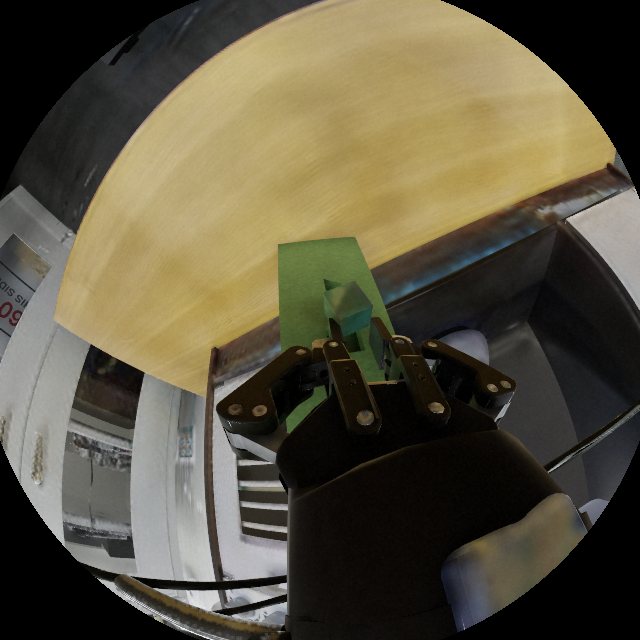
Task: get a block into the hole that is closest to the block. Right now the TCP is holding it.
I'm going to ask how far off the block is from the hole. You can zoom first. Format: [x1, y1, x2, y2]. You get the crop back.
[280, 290, 380, 390]
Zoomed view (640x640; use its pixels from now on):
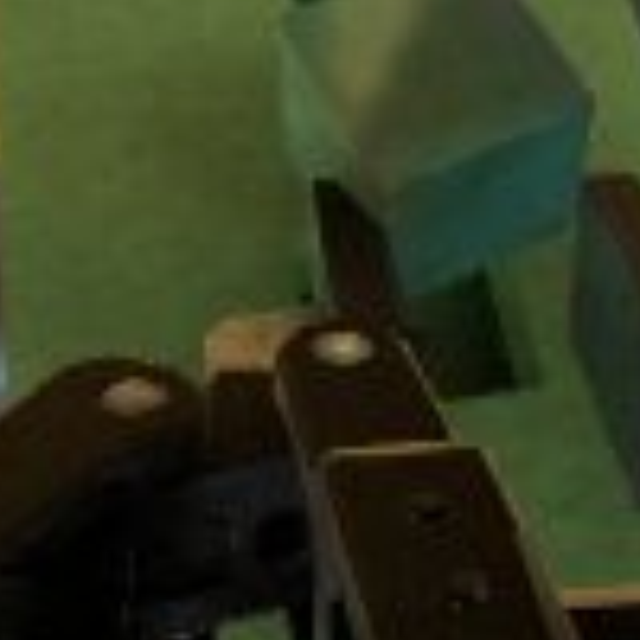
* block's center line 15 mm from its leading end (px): (430, 114)
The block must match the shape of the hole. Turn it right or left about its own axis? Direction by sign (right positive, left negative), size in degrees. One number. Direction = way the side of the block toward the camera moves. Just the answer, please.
-16
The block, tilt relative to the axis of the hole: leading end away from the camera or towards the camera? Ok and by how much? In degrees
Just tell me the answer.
3 deg away
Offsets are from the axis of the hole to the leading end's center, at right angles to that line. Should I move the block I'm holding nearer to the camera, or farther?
I should move it nearer.
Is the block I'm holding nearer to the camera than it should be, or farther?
It's farther than it should be.
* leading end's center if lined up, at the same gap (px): (422, 231)
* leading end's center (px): (426, 190)
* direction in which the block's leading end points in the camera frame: [0.06, 0.56, 0.83]
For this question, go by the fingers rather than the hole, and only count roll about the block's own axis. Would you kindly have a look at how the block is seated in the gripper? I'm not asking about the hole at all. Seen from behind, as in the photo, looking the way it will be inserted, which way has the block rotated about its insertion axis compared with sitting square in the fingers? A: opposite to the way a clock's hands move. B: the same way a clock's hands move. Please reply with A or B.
A
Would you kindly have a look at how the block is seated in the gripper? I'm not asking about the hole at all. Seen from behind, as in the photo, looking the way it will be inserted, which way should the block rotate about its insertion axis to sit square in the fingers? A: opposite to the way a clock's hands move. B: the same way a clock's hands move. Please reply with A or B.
B
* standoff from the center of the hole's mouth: 16 mm
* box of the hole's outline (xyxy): [287, 204, 547, 419]
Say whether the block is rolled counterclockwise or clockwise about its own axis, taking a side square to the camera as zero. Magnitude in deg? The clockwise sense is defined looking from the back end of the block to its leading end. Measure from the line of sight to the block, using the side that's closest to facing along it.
31 deg counterclockwise
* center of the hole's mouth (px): (413, 307)
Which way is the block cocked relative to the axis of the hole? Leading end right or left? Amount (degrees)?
1 deg right
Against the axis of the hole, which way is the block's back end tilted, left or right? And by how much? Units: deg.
1 deg left
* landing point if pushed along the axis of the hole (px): (417, 267)
